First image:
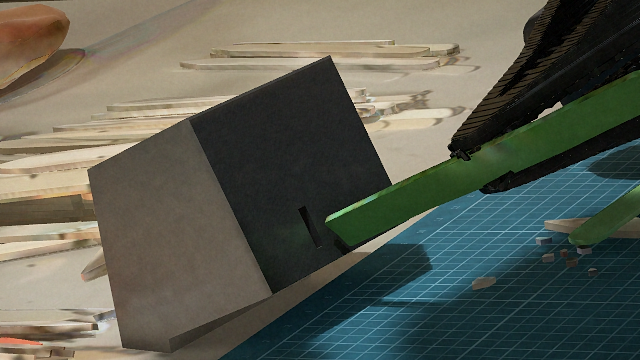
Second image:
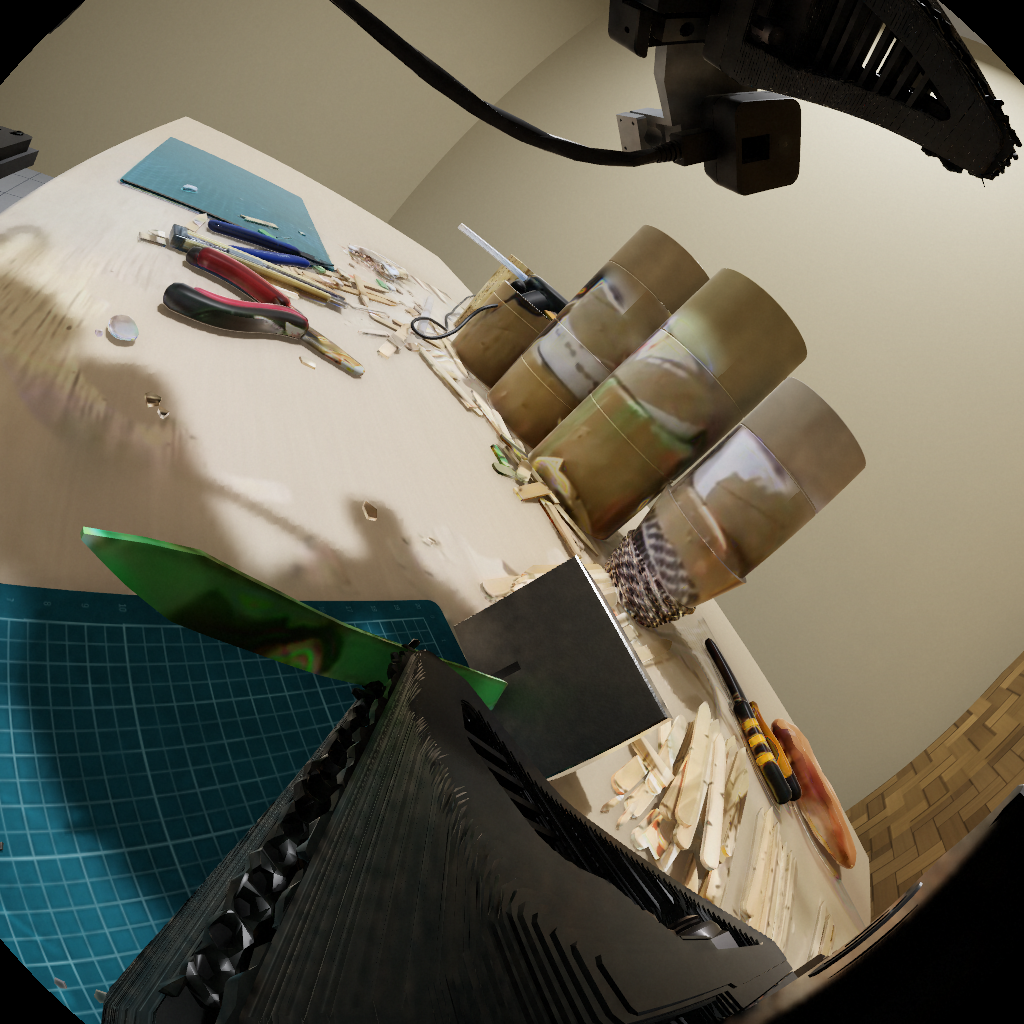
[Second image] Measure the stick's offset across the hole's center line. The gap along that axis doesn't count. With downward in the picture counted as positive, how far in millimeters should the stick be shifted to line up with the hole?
-7 mm

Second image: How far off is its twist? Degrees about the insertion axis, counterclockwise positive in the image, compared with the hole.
+33

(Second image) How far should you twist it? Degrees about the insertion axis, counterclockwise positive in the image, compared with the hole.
-33

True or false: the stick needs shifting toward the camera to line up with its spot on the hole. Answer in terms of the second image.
False

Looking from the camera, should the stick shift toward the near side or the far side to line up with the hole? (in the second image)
Far side

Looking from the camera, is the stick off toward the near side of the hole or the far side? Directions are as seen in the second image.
Near side

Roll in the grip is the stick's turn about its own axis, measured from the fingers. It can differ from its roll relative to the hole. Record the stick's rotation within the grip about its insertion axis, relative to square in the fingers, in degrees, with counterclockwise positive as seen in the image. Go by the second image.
+24°
